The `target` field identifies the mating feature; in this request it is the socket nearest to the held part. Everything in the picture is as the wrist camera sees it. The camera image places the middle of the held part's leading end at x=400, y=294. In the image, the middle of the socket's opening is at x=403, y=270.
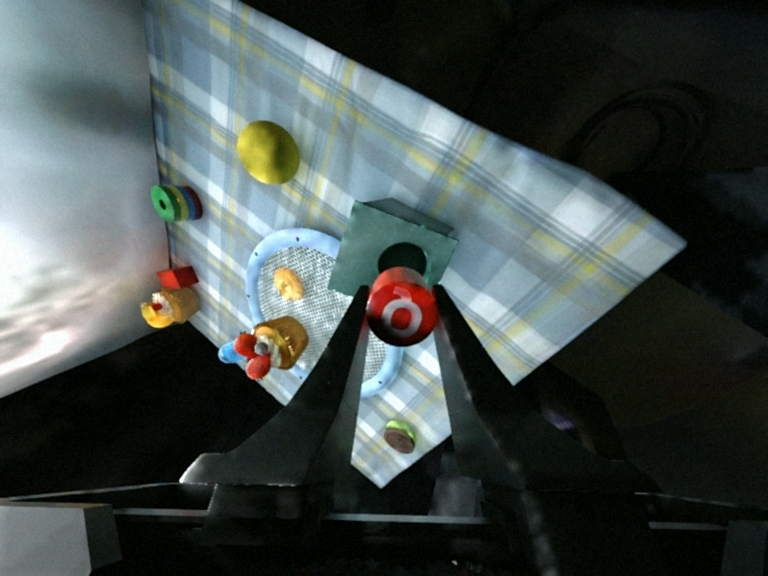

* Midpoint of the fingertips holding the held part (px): x=397, y=290
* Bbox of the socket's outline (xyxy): [376, 242, 430, 295]
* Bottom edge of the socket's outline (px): x=402, y=295
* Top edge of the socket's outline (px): x=404, y=242
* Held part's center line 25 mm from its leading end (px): x=401, y=312
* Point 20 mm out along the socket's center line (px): x=405, y=278
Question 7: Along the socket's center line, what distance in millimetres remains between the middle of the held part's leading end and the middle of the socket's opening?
Can't tell exactly when looking along the axis: about 10 to 25 mm. A look from the side would help.
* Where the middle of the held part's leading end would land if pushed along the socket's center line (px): x=398, y=284
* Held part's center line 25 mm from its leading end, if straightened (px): x=402, y=312
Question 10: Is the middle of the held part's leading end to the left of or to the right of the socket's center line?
Left
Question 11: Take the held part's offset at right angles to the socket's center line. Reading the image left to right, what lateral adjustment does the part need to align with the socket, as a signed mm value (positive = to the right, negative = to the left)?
+2.7 mm
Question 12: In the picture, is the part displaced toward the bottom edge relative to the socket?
Yes
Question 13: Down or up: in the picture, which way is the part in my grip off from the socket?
down
